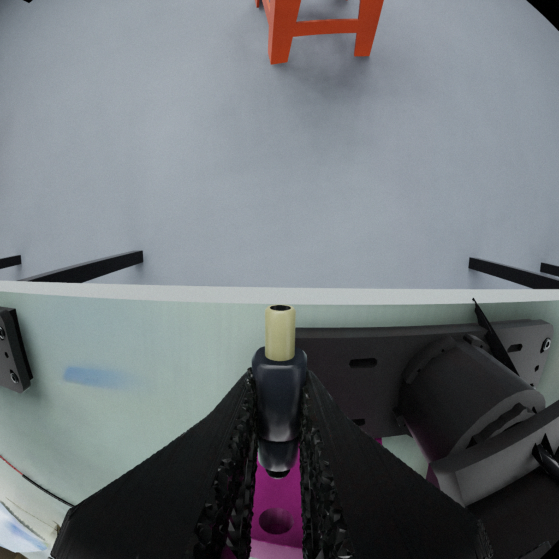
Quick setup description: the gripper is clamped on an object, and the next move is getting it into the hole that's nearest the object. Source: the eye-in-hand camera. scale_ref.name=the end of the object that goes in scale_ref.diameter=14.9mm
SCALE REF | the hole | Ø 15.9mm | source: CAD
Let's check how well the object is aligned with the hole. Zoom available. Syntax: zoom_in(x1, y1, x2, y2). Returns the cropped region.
zoom_in(140, 309, 390, 559)
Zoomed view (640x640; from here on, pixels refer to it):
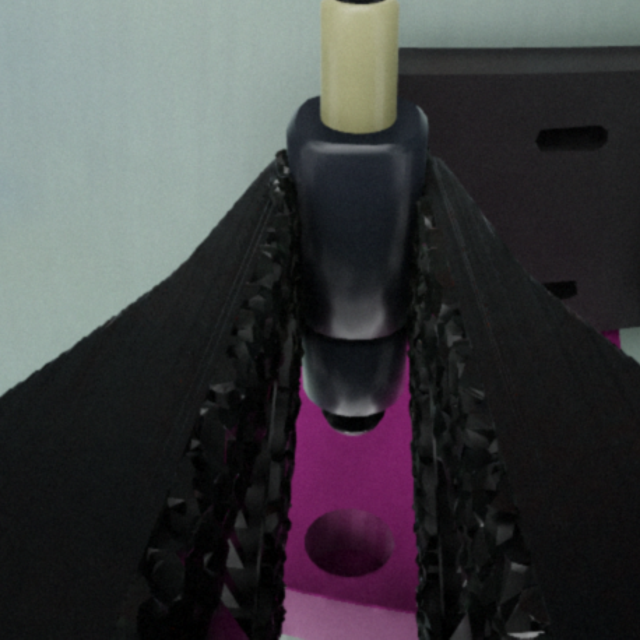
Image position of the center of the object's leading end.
(353, 417)
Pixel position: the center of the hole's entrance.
(349, 541)
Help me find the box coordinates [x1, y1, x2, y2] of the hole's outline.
[304, 508, 394, 577]
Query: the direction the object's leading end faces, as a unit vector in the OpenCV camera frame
[-0.01, 0.99, 0.17]
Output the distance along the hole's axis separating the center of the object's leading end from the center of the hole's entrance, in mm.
35 mm
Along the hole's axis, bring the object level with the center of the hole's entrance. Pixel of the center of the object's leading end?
(349, 529)
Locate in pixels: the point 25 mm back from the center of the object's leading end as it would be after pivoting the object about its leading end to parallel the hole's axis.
(357, 301)
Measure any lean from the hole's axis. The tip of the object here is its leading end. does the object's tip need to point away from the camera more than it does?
yes
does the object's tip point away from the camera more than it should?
no
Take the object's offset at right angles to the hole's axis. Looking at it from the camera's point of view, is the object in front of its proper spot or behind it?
behind
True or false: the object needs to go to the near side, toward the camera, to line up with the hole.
True
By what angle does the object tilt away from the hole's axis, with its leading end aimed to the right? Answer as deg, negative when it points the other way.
1
